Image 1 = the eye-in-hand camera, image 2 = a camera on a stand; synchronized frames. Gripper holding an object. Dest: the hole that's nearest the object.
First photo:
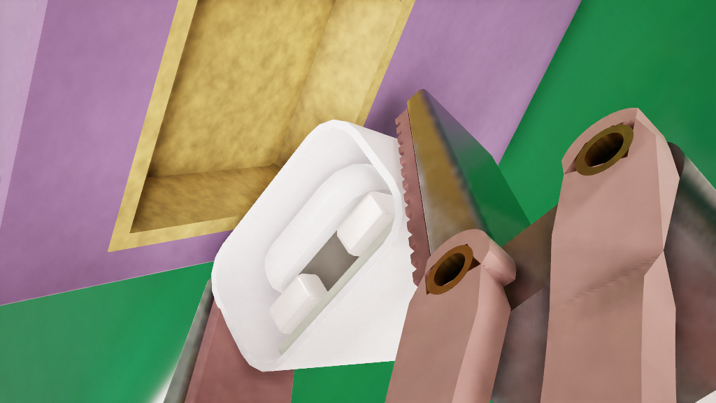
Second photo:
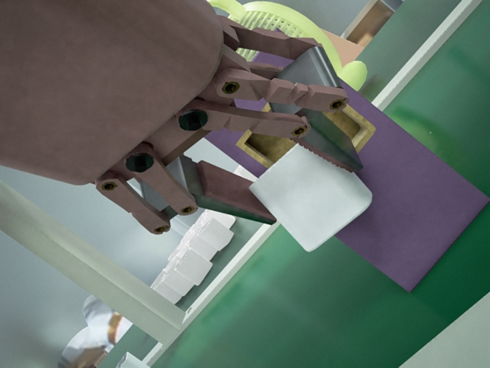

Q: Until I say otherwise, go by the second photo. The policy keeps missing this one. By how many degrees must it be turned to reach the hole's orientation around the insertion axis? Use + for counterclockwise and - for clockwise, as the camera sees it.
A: 9.3°
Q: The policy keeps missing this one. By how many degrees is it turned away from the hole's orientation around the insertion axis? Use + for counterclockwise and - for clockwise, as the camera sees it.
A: -9.3°
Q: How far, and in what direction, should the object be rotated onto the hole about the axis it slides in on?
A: 9.3 degrees counterclockwise
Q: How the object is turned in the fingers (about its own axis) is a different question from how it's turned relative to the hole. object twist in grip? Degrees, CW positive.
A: -6.4°
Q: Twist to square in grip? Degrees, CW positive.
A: +6.4°
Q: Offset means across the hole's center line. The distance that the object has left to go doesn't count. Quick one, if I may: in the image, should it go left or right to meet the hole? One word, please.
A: left
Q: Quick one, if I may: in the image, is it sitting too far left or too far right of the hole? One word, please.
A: right
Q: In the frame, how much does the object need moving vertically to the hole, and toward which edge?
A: 25 mm, toward the top edge
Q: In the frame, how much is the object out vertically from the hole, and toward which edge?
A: 25 mm, toward the bottom edge
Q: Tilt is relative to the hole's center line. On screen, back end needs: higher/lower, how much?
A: Higher, 3.6°
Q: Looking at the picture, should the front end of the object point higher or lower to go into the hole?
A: lower
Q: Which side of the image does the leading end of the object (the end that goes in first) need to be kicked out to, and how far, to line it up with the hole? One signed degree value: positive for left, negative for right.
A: 15.4°
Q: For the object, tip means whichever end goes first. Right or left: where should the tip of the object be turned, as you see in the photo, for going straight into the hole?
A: left
